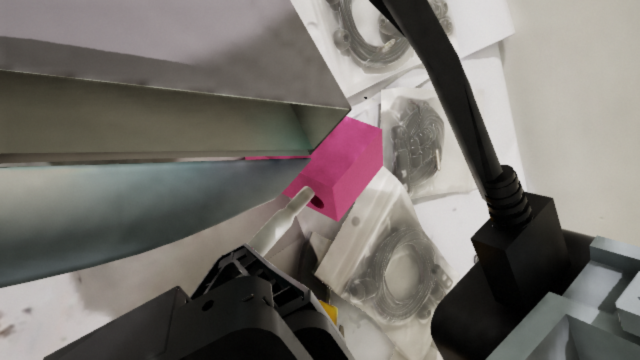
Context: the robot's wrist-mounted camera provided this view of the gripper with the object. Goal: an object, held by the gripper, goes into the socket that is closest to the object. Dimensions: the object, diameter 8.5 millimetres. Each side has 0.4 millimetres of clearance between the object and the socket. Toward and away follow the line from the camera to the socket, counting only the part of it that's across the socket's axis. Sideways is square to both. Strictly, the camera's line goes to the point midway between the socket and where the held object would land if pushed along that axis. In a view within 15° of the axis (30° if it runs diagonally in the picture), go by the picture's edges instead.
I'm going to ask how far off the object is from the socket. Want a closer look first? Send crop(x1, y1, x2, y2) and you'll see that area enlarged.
crop(250, 150, 360, 260)
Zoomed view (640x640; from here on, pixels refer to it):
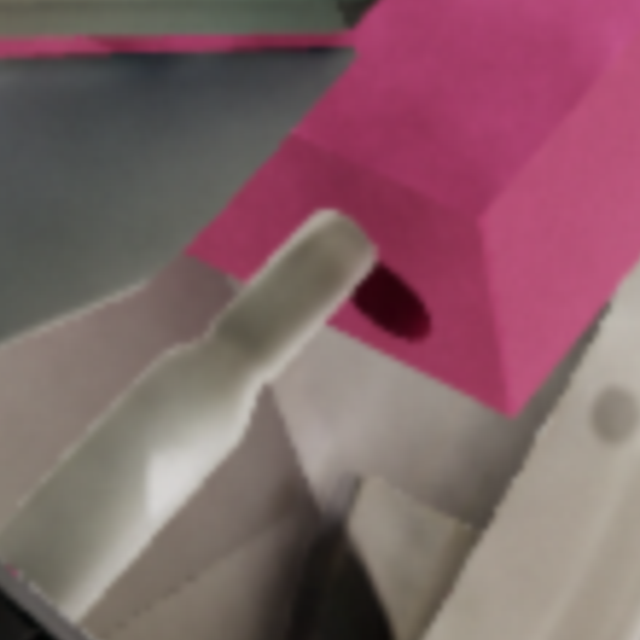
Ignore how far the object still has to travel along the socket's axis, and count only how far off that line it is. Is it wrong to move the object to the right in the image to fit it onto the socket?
No
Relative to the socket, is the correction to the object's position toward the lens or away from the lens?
Away from the lens
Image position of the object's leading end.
(347, 236)
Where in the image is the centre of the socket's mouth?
(384, 298)
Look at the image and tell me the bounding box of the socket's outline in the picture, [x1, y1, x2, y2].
[337, 255, 431, 340]
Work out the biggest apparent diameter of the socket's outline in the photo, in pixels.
116 px
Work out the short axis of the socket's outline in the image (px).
52 px
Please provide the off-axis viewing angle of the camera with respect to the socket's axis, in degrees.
64°
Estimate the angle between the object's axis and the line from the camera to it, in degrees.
62°
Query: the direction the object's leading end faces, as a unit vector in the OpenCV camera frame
[0.58, -0.64, 0.50]
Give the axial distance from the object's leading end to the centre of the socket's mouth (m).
0.0026 m
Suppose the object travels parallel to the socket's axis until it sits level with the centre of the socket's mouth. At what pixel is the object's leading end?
(366, 214)
